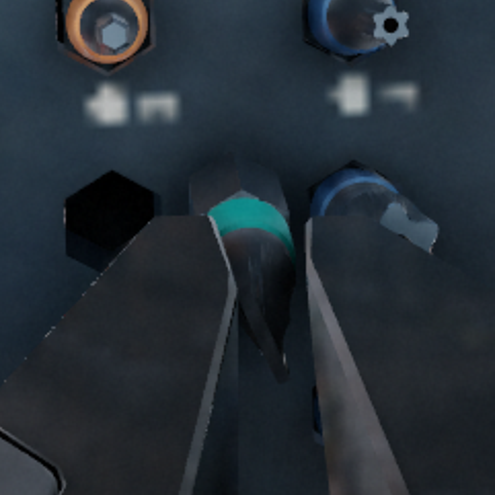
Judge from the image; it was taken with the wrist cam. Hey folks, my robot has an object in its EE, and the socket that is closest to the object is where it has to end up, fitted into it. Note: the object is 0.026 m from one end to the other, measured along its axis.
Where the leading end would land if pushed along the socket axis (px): x=230, y=192
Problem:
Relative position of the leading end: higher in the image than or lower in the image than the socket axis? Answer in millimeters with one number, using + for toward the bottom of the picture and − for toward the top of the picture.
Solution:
-2.3
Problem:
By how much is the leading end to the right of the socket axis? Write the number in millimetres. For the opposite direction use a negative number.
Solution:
8.6
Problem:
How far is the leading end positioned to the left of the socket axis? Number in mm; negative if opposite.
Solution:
-8.6
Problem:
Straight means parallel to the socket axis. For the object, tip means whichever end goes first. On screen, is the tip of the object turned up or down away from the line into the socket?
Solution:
up
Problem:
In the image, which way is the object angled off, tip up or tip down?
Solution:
Tip up
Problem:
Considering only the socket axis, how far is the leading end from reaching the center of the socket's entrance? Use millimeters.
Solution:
Unclear from nearly end-on: probably 0 to 11 mm. A side view would settle it.
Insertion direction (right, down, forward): [-0.08, -0.10, 0.99]
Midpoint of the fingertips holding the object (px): x=249, y=313
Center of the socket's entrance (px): x=113, y=225
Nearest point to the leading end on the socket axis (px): x=114, y=228
